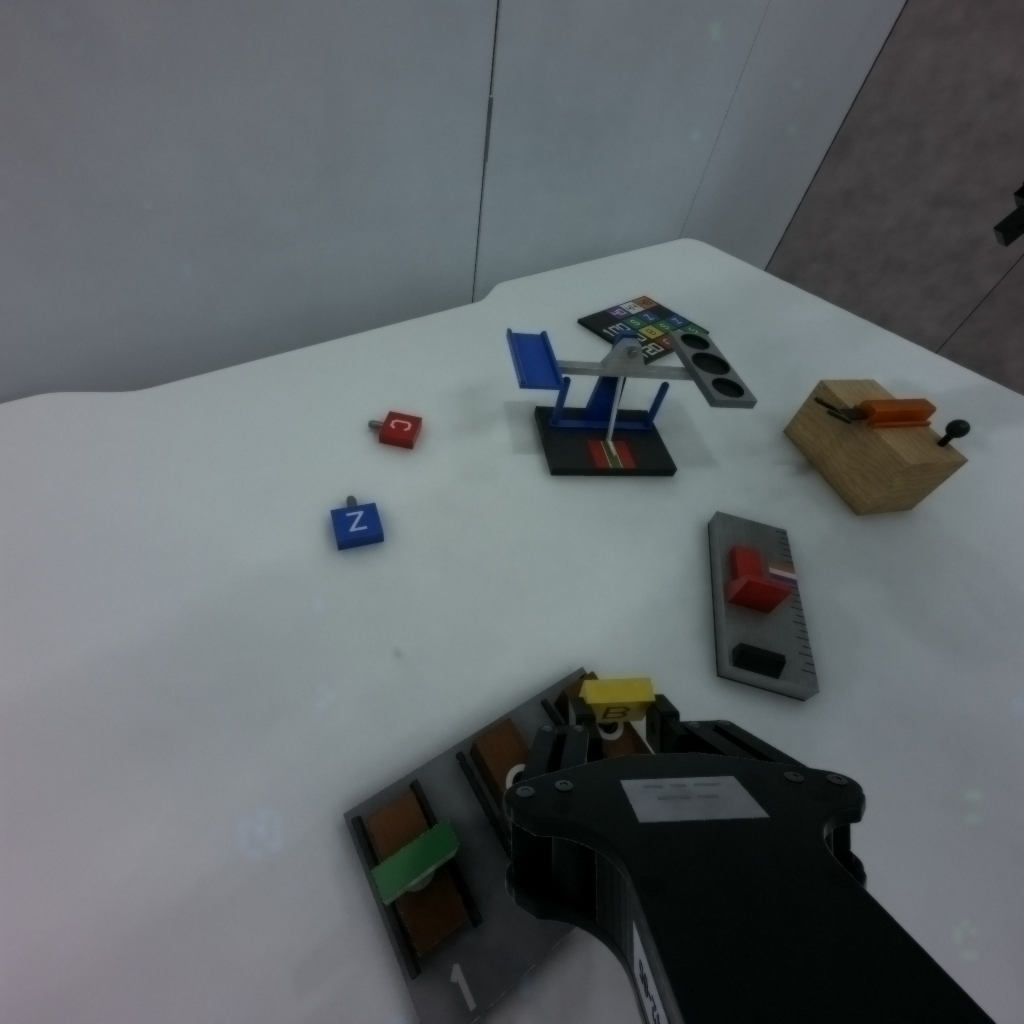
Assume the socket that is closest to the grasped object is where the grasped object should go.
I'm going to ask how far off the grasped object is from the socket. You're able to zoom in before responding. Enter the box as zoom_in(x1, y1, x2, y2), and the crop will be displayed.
zoom_in(560, 660, 660, 760)
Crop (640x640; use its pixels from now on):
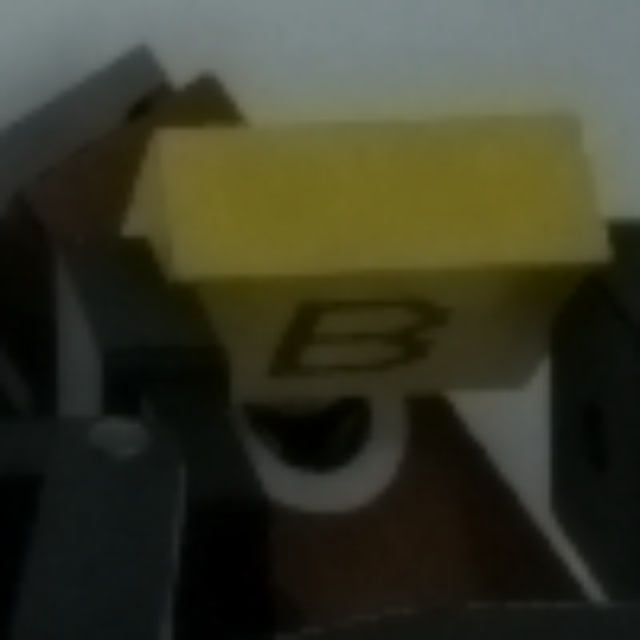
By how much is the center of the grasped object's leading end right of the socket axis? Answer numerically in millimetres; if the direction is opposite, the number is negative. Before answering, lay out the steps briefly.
Leading end at [290, 381], socket at [307, 404]
Gap along the axis ≈ 2.0 mm
Pushed straight in, it lands at [282, 391]
Its miss has a component of 24.3 px left
Scale that way ≈ 14.15 px/mm
Offset = 24.3 / 14.15 = 1.7 mm
So: -1.7
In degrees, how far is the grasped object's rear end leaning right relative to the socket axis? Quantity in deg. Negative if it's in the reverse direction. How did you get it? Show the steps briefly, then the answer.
Leading end at [290, 381]
30 mm back along its center line: [366, 223]
If it were straight, that would be at [437, 216]
The difference has a component of 71.1 px left
At about 15.89 px/mm, that's 71.1 / 15.89 = 4.5 mm
Its rear end leans asin(4.5 / 30) = 9° that way, so its leading end points right
So: -9
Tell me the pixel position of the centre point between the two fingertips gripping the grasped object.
[358, 372]
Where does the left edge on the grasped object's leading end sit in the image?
[252, 381]
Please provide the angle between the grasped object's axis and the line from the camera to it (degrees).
20°
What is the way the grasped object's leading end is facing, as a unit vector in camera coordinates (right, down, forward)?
[-0.01, 0.65, 0.76]
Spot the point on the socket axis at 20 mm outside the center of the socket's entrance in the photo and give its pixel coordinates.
[402, 300]
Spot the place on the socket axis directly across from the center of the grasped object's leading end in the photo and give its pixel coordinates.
[316, 394]
